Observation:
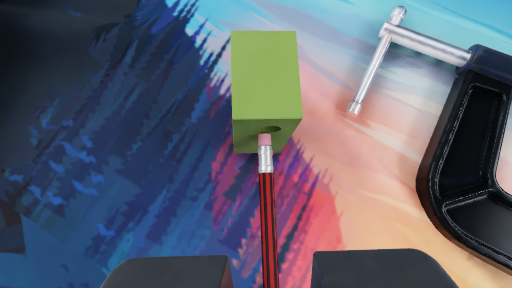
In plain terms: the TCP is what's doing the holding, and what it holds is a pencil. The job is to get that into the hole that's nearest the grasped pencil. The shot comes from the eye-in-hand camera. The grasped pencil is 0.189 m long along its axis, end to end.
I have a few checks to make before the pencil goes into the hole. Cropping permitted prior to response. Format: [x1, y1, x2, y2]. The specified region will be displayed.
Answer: [200, 100, 300, 200]
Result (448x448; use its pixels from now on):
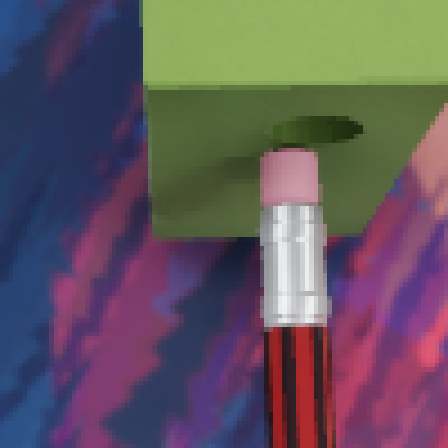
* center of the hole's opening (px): (315, 131)
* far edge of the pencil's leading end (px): (289, 160)
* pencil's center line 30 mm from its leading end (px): (299, 394)
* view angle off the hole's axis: 73°
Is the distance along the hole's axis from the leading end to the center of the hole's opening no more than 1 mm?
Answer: yes
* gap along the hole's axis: 0.001 m
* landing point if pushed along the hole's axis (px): (288, 147)
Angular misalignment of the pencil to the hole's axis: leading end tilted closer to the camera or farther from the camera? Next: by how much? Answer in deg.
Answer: closer, 3°
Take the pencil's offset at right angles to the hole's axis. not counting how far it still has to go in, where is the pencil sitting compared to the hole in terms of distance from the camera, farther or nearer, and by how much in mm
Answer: farther, 6 mm
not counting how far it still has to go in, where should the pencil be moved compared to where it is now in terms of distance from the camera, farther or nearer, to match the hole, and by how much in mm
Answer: nearer, 6 mm
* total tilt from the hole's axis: 3°
